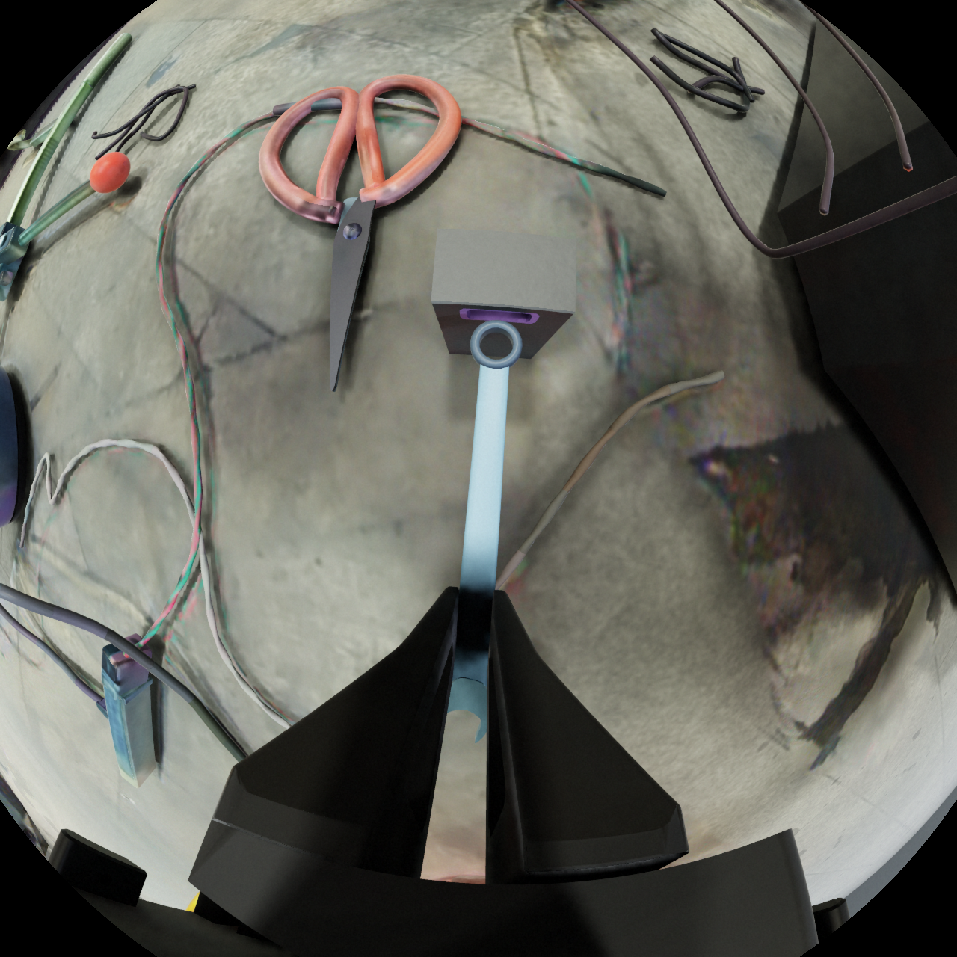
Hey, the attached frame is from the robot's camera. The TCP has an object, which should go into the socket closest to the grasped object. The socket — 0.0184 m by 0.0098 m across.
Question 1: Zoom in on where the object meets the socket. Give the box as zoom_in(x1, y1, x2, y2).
zoom_in(370, 280, 620, 530)
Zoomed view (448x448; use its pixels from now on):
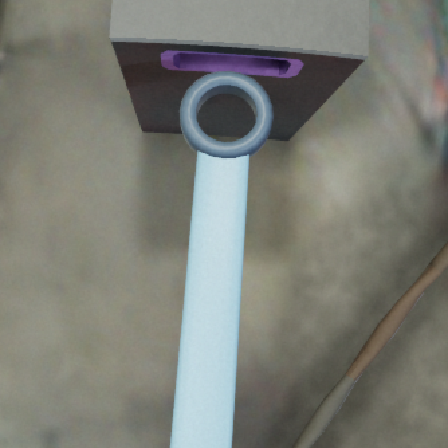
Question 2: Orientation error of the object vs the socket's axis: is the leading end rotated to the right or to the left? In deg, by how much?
1° right
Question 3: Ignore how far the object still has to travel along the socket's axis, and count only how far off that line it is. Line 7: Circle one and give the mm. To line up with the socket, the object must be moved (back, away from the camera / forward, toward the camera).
Back, away from the camera, 5.5 mm
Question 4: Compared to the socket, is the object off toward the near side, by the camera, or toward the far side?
Toward the near side, 5.5 mm.
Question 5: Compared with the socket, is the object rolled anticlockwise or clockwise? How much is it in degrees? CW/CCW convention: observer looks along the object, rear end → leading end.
3° anticlockwise
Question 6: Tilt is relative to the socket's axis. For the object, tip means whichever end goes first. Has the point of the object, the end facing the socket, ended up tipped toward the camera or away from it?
Away from it
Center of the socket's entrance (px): (231, 64)
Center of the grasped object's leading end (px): (229, 74)
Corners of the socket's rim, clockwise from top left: (172, 52), (293, 60), (284, 76), (173, 68)
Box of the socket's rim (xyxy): [172, 52, 293, 76]
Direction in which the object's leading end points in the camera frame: [0.08, -1.00, -0.04]
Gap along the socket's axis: 3.2 mm
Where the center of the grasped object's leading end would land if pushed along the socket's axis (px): (230, 54)
